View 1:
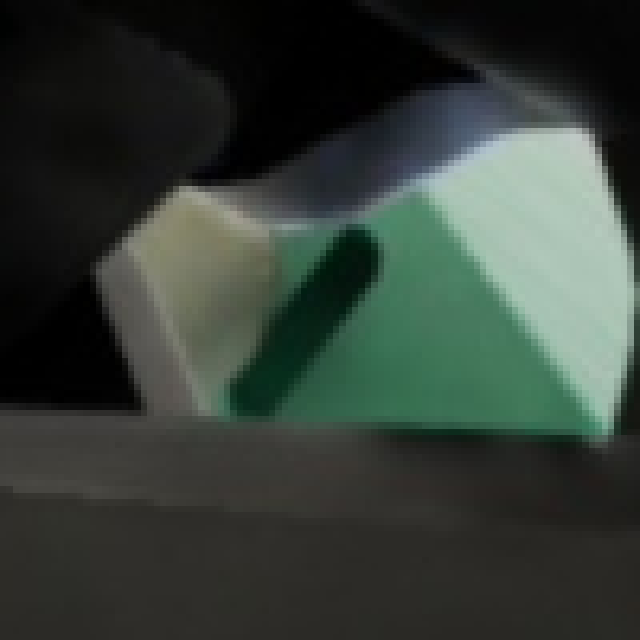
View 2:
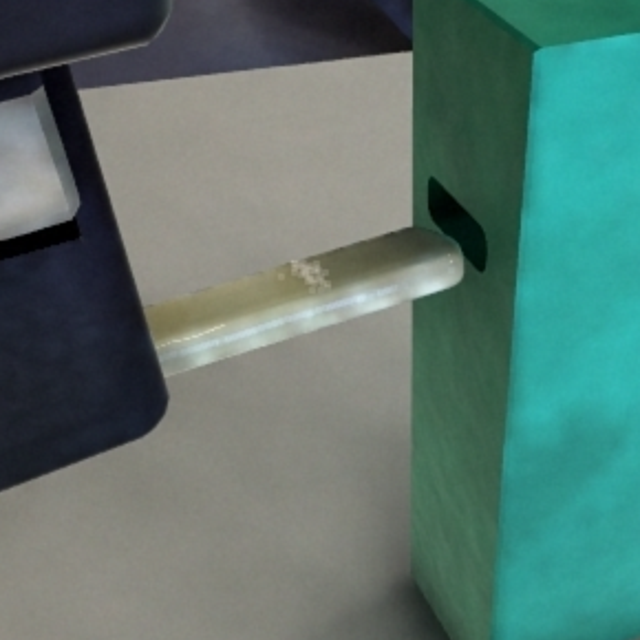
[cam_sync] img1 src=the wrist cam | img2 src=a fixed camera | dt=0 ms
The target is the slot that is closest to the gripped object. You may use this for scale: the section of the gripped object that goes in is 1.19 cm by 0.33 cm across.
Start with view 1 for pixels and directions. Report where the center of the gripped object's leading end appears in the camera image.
(256, 338)
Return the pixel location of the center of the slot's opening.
(303, 326)
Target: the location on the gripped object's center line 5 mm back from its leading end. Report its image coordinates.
(189, 300)
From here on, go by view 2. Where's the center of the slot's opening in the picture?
(455, 223)
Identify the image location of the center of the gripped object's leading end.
(454, 247)
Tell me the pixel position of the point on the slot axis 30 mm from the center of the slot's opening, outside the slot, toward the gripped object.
(165, 287)
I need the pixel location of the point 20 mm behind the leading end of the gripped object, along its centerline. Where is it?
(268, 305)
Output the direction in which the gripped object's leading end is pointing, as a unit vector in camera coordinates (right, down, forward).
[0.87, -0.33, 0.36]
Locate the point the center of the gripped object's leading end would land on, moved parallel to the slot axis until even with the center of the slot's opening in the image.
(466, 244)
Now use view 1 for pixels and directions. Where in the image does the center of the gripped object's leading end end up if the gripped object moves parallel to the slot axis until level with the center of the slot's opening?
(272, 347)
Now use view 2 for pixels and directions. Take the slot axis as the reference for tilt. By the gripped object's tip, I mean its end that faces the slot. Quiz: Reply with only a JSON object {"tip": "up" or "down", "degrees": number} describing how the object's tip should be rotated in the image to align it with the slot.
{"tip": "down", "degrees": 4.0}
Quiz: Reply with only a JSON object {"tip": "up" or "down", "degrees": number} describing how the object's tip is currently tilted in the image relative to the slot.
{"tip": "up", "degrees": 4.0}
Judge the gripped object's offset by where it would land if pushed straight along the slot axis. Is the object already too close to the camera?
Yes
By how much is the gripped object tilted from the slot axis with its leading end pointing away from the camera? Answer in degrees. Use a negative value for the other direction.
-0.9
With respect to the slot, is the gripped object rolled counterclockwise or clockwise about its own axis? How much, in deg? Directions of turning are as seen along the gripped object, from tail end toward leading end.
12.1 deg counterclockwise
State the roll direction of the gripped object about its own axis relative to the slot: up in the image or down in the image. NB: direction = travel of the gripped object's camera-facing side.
up
